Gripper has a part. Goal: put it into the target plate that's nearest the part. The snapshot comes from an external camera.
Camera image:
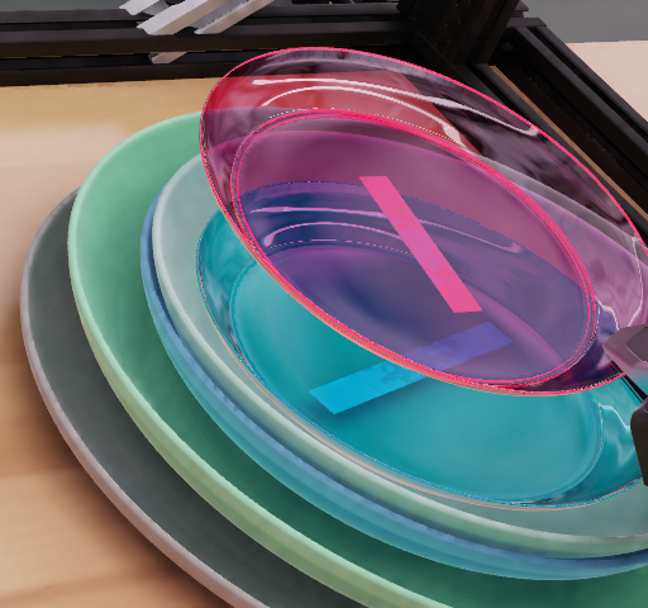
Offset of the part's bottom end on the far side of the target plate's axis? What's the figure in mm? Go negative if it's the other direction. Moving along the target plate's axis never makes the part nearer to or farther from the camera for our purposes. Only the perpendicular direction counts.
+18.4
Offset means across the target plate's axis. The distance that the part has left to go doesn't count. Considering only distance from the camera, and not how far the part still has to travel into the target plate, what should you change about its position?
Move it closer to the camera
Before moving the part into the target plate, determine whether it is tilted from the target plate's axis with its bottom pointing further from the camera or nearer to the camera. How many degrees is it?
4° further
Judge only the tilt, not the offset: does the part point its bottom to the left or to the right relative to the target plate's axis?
Left
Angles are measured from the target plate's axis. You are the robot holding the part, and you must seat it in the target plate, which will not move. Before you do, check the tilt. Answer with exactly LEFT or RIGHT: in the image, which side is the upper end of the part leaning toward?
RIGHT
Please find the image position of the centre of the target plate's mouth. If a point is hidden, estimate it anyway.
(454, 320)
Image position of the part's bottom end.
(414, 243)
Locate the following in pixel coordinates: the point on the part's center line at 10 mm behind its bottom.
(428, 220)
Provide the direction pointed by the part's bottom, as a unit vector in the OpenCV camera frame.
[-0.37, 0.71, 0.60]
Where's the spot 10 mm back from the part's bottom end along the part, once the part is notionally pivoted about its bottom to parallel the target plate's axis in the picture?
(427, 218)
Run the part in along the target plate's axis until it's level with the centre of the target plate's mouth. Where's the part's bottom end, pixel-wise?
(405, 262)
